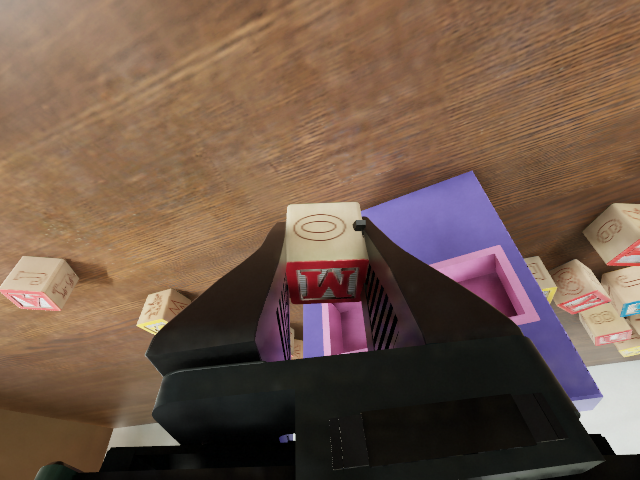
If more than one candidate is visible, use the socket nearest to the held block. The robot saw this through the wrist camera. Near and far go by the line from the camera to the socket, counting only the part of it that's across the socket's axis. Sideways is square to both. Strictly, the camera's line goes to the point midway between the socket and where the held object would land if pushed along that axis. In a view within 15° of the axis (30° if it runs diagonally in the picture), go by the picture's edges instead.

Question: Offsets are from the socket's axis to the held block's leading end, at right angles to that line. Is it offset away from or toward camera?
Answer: Away
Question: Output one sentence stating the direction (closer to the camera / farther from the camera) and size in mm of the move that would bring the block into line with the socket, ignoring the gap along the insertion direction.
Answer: Move it 5.1 mm closer to the camera.
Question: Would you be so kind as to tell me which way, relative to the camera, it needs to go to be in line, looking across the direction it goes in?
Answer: Toward the camera
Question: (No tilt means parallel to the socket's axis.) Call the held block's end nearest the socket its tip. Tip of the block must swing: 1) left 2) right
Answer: 2
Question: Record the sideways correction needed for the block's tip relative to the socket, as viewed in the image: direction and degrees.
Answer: Right, 21°
